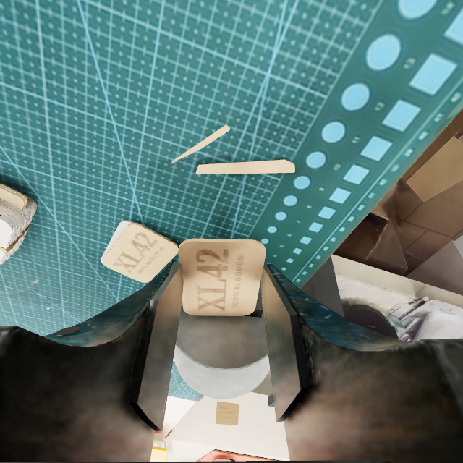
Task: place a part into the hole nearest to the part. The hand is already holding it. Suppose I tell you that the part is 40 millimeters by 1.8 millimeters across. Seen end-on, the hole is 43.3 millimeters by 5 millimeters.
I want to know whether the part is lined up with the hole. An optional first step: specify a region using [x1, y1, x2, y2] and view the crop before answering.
[120, 200, 300, 380]
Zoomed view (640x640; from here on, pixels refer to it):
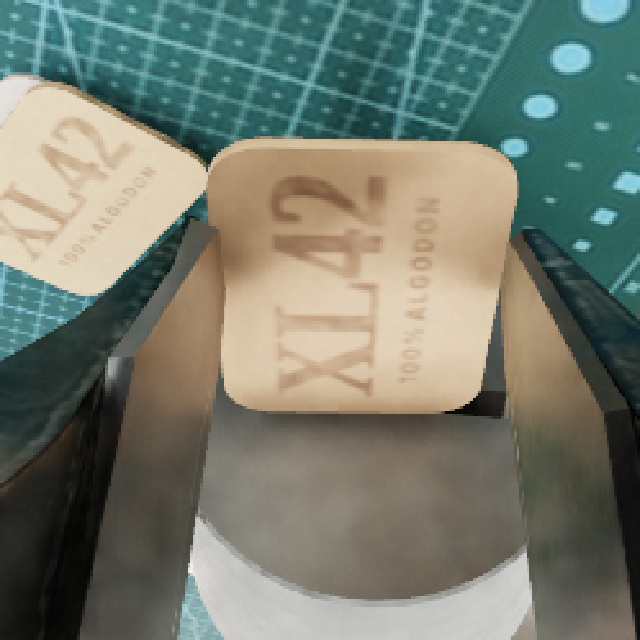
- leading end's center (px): [351, 407]
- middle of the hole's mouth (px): [377, 393]
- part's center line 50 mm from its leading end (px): [362, 194]
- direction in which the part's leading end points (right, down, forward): [-0.06, 0.74, 0.67]
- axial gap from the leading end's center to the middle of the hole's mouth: 0.0013 m
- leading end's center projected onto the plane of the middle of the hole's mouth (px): [351, 412]
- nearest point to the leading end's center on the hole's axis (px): [377, 389]

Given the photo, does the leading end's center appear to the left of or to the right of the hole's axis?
left

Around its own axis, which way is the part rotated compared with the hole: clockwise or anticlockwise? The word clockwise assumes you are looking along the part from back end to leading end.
anticlockwise

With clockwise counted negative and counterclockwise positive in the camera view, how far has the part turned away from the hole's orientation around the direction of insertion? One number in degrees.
+5°

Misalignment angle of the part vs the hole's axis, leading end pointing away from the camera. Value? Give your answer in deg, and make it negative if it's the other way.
-2

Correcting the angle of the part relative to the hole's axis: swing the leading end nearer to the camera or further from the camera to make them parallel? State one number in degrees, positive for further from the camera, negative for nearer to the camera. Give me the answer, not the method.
2

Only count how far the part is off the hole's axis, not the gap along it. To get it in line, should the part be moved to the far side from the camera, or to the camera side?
To the far side from the camera, 3.6 mm.

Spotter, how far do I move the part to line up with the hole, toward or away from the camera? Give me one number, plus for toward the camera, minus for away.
-3.6 mm

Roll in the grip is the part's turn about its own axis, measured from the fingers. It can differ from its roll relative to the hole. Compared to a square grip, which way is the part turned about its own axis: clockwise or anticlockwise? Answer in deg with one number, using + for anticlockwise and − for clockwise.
1
